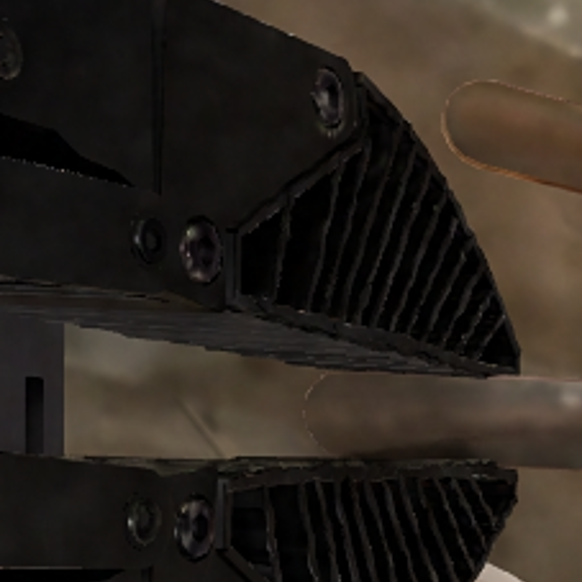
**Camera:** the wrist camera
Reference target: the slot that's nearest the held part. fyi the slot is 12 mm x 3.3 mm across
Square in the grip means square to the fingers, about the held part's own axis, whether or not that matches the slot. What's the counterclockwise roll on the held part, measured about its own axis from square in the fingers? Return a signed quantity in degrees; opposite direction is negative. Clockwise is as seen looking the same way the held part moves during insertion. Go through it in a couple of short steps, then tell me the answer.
Across its leading end, its midline runs from (304, 381) to (308, 443)
Square in the fingers, that would run from (307, 381) to (305, 443)
So it's rolled about 9° counterclockwise
So: 9

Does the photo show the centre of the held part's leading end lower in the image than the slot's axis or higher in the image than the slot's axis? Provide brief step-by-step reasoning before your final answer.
Leading end at (306, 412), slot at (34, 426)
Gap along the axis ≈ 34.4 mm
Pushed straight in, it lands at (36, 406)
Its miss has a component of 20.4 px up in the image
Scale that way ≈ 8.28 px/mm
Offset = 20.4 / 8.28 = 2.5 mm
So: higher

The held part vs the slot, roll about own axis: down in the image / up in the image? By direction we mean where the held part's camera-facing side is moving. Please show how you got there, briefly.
Across its leading end, its midline runs from (304, 381) to (308, 443)
Matched to the slot, that would run from (307, 381) to (305, 443)
So it's rolled about 10° down in the image
So: down
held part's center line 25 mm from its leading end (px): (507, 421)
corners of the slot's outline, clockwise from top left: (25, 375), (43, 377), (43, 476), (24, 475)
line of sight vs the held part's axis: 60°
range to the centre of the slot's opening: 22.4 cm
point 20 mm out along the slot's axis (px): (190, 430)
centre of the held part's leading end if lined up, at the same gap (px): (305, 433)
